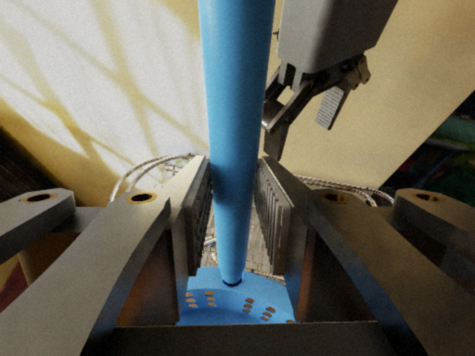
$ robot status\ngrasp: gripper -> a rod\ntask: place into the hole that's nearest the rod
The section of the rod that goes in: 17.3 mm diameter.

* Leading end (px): (231, 273)
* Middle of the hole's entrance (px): (232, 275)
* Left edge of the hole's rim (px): (221, 274)
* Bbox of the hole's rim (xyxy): [221, 263, 243, 287]
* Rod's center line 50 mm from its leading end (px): (232, 239)
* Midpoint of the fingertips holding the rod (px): (233, 181)
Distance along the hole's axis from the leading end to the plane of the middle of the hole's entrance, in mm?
Hard to tell from nearly end-on: about 0 to 23 mm. A side view would settle it.
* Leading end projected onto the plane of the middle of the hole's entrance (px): (231, 278)
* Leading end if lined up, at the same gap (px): (232, 269)
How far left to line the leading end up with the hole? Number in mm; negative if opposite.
-0.8
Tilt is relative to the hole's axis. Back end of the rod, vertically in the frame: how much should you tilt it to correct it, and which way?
9°, down
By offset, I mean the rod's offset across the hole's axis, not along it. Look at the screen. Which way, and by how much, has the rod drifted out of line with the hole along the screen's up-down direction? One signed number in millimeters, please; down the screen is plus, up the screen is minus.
+2.7 mm
